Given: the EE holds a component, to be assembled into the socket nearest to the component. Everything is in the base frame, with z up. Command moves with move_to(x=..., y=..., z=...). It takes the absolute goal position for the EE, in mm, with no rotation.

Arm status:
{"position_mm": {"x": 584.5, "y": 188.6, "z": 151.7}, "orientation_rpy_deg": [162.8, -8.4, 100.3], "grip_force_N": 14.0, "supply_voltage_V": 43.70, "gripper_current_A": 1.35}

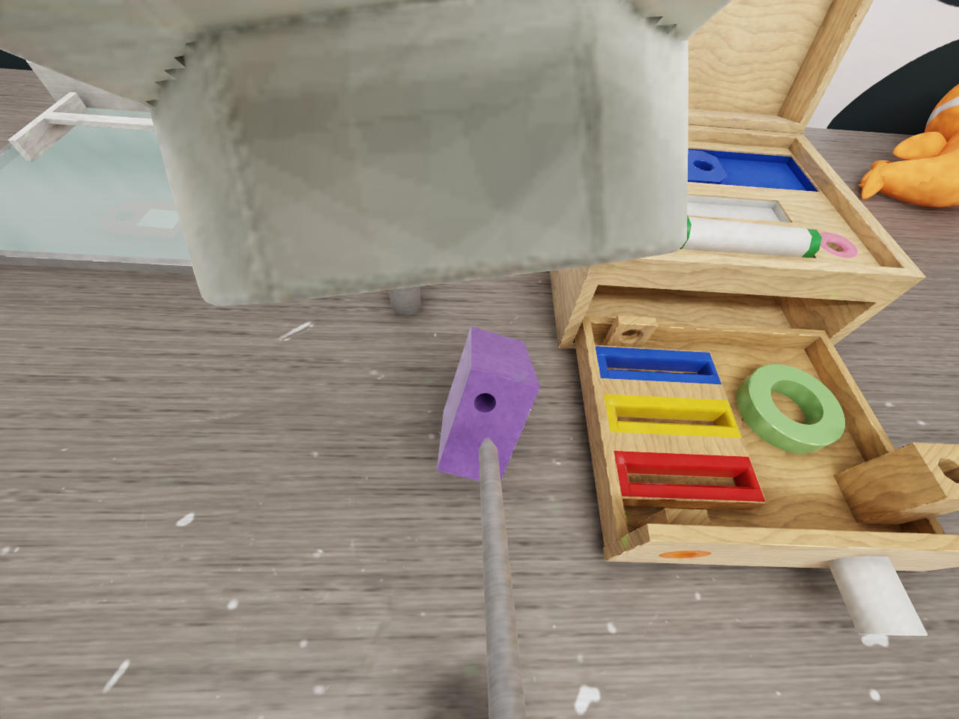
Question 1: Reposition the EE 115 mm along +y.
move_to(x=584.5, y=303.6, z=151.7)
